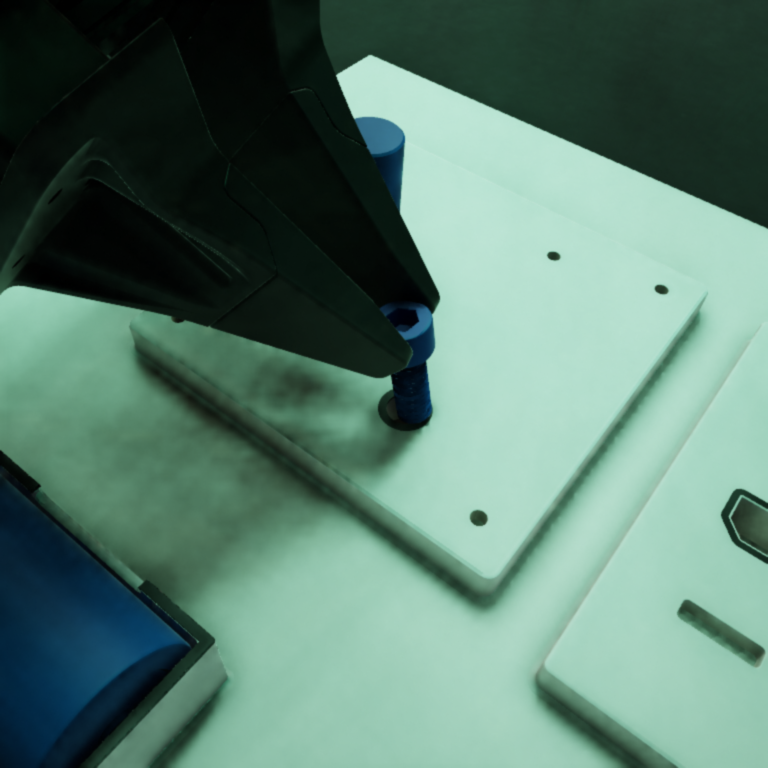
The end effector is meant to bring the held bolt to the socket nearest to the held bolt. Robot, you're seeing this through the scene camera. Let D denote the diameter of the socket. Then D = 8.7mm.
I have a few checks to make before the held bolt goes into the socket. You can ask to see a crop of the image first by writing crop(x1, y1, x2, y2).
crop(360, 300, 510, 450)
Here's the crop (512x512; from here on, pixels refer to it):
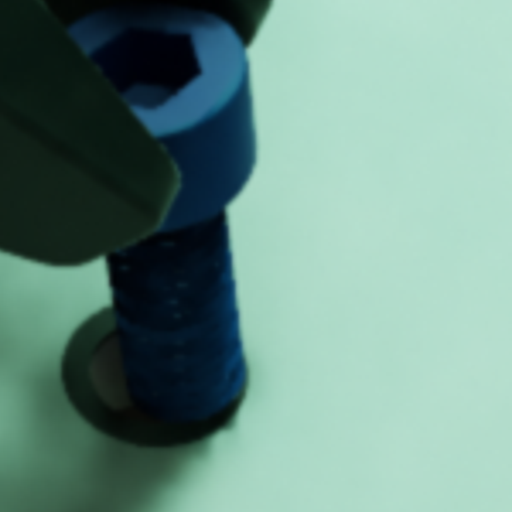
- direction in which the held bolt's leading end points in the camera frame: [0.12, 0.69, 0.72]
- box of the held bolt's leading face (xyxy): [126, 335, 245, 425]
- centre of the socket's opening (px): [154, 370]
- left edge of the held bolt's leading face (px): [126, 379]

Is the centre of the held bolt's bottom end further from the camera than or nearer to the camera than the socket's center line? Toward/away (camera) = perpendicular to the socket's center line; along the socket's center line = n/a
nearer

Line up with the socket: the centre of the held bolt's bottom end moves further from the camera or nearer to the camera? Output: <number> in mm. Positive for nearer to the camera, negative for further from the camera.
-1
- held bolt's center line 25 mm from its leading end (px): [147, 107]
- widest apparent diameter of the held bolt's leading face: 120 px
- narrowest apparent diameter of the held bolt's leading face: 89 px

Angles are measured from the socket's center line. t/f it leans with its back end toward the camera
false

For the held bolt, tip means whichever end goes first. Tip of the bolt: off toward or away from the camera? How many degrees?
Toward, 4°

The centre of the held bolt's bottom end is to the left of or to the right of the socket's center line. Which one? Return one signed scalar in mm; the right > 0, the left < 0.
+2

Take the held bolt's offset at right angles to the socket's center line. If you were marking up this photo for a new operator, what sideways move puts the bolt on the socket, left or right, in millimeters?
Left, 2 mm
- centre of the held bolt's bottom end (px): [186, 379]
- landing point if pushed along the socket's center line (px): [185, 388]
